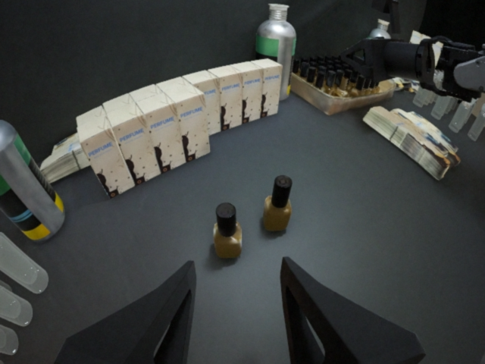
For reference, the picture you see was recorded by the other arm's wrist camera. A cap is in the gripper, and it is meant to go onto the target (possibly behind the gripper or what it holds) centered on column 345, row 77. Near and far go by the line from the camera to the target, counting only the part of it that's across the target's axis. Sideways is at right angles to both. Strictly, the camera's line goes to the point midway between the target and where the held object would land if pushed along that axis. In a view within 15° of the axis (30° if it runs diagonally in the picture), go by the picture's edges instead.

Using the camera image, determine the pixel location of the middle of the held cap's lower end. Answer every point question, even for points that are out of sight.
[348, 63]

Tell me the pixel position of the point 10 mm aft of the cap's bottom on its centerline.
[349, 58]

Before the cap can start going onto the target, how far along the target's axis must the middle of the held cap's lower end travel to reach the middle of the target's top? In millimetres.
29.4 mm

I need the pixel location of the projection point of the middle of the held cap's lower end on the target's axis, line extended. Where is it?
[348, 63]

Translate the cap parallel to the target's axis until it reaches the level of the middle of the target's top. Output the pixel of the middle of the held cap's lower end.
[345, 77]
